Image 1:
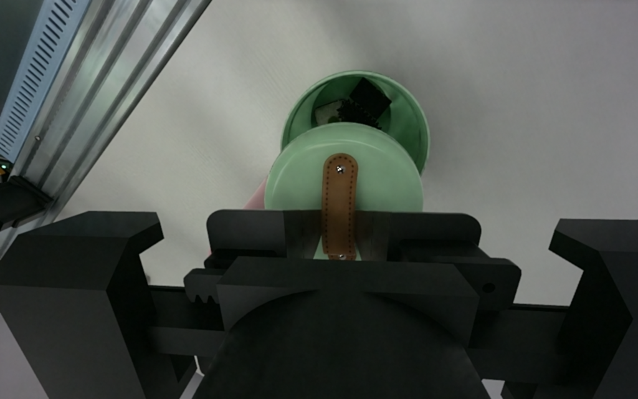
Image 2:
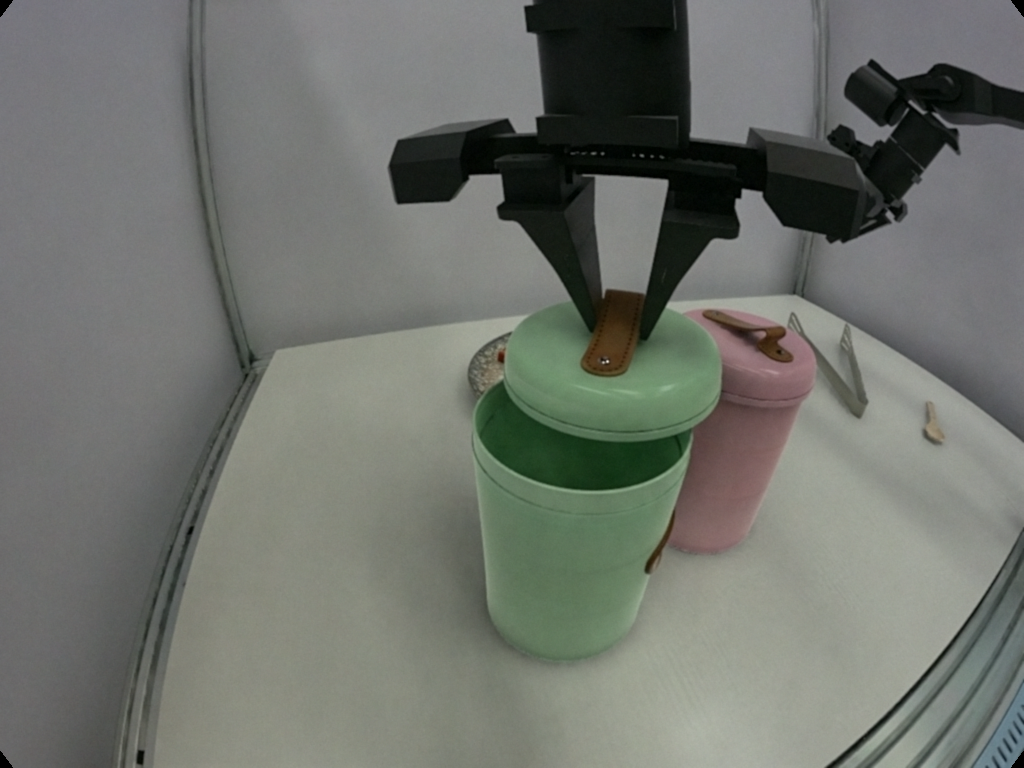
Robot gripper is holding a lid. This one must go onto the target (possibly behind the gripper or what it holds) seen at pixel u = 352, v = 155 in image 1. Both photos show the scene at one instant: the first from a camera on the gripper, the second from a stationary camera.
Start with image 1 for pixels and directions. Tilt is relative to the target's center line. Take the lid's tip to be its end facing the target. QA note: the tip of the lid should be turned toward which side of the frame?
Right
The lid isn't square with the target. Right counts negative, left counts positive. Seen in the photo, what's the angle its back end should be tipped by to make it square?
1.5°
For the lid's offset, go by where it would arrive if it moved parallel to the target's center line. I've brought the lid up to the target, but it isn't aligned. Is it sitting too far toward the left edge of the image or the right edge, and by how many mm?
The left edge, 8 mm
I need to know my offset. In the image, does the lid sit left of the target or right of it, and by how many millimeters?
Left of it, 8 mm
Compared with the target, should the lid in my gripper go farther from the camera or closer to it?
It should go closer to the camera.
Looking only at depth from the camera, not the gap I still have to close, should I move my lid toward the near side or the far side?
Toward the near side.
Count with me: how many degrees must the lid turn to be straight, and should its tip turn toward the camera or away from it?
2.6 degrees, toward the camera.
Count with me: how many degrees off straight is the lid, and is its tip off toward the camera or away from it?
2.6 degrees, away from the camera.
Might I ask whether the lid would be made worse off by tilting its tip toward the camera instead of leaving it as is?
No
